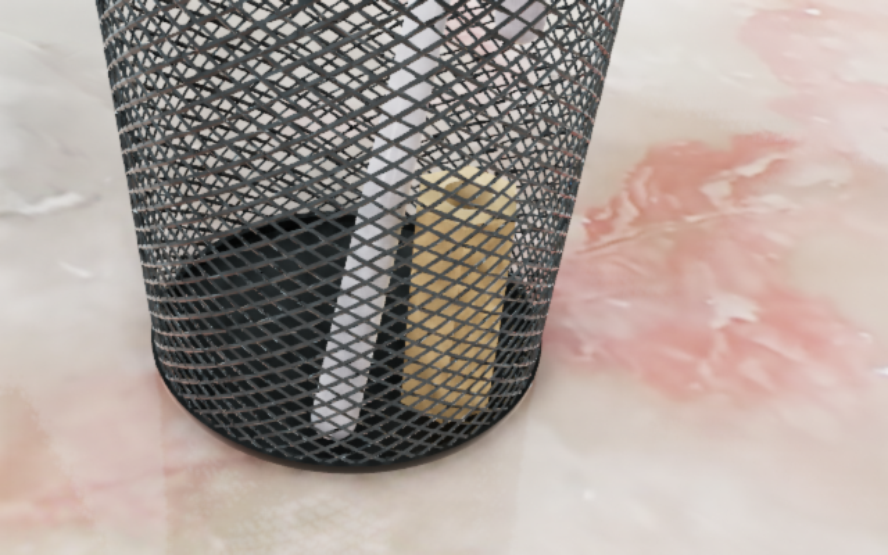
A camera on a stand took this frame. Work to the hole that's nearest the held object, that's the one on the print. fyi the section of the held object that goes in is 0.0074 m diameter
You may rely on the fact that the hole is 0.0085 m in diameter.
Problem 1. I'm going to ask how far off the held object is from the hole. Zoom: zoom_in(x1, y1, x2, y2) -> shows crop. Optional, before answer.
zoom_in(360, 0, 670, 310)
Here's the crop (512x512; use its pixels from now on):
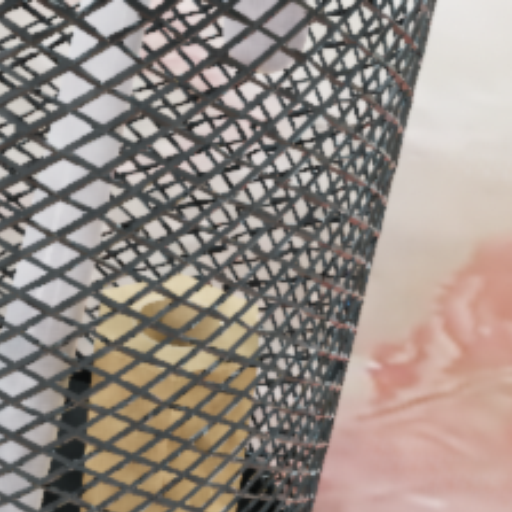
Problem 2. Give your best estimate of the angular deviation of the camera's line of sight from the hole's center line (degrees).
57
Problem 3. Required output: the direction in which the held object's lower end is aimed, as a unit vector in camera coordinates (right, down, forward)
[0.01, 0.78, 0.62]
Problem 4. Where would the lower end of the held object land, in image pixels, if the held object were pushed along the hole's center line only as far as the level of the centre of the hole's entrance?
[227, 332]
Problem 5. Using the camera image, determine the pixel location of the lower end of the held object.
[264, 69]
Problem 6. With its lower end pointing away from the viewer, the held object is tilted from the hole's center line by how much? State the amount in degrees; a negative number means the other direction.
1
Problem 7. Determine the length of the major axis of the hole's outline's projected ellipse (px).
86
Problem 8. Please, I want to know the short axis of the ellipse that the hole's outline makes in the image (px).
47
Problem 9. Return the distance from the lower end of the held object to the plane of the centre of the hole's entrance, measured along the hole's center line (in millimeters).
28
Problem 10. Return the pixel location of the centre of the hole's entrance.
[178, 322]
